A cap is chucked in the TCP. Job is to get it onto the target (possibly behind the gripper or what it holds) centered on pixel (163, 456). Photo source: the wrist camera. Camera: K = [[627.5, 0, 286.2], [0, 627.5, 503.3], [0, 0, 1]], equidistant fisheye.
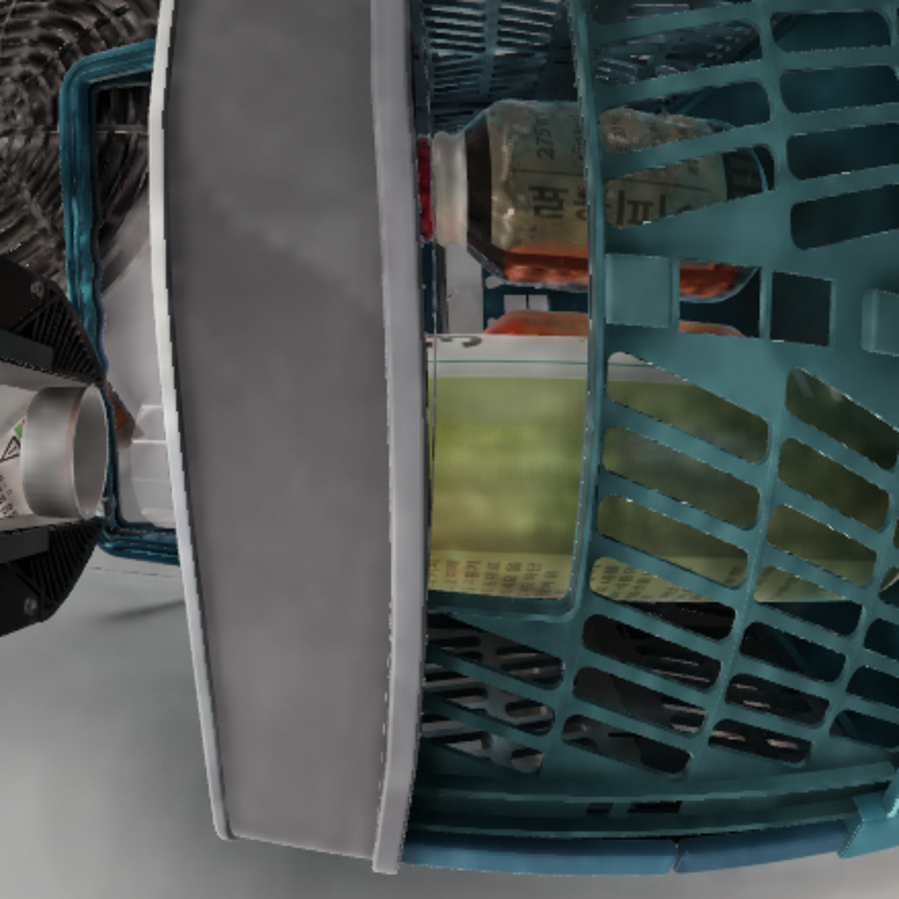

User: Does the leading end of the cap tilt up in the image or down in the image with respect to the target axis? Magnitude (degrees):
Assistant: 0°
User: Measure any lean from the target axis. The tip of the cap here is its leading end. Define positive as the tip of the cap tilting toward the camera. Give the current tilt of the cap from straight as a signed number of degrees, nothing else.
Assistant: -16
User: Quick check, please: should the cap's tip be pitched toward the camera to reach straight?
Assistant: Yes
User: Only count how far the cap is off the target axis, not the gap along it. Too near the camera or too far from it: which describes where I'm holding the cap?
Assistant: Too far from it.
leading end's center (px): (91, 453)
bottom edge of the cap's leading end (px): (90, 521)
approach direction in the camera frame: [0.97, 0.05, -0.24]
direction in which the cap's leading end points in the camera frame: [1.00, 0.04, 0.04]
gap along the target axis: 34 mm
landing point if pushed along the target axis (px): (198, 455)
